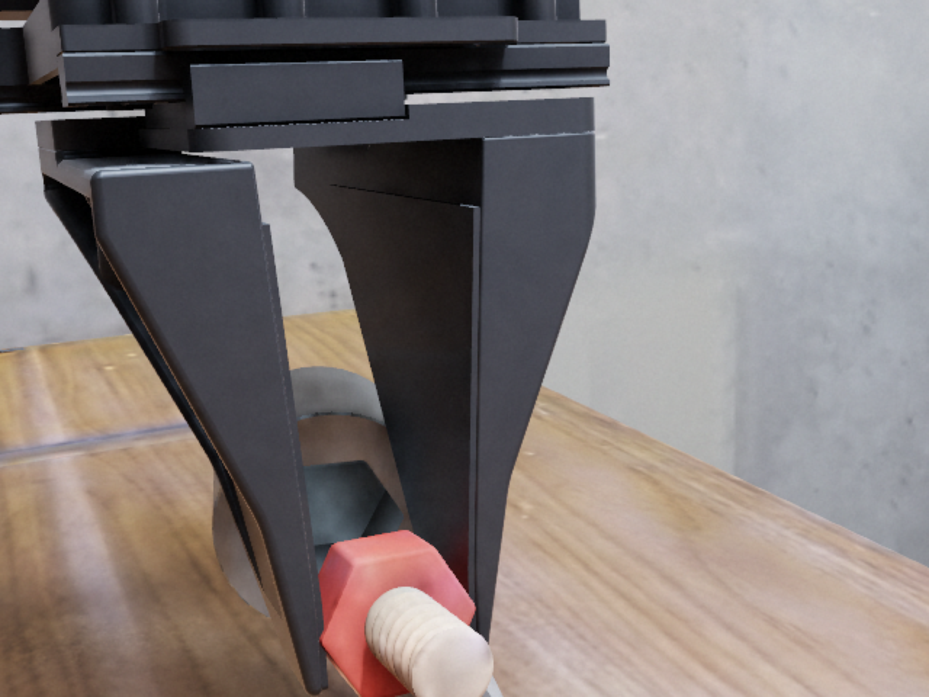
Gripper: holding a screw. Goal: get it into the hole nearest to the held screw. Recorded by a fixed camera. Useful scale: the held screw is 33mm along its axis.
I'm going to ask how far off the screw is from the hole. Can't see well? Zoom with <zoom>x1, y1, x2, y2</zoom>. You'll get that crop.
<zoom>220, 327, 590, 697</zoom>
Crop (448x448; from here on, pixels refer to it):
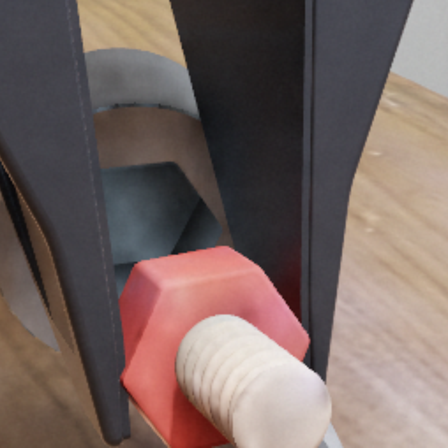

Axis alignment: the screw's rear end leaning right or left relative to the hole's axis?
Right

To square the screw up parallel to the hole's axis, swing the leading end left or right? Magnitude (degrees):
Right, 13.1 degrees

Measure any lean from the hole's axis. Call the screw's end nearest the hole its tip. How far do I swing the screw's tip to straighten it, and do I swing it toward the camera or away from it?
4.3°, toward the camera

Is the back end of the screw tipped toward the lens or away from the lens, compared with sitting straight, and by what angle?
Toward the lens, 4.3°

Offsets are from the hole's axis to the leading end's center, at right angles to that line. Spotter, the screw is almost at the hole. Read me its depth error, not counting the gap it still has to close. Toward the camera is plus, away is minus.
-2.0 mm

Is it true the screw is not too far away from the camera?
No
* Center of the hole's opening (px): (134,239)
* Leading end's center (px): (186,332)
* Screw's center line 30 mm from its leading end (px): (274,409)
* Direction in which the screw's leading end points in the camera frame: [-0.40, -0.08, 0.91]
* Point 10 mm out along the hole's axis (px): (140,264)
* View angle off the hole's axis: 21.8 degrees
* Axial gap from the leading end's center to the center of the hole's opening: 31.6 mm
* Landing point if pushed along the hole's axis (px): (160,244)
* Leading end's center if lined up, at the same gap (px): (156,327)
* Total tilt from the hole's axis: 13.7 degrees
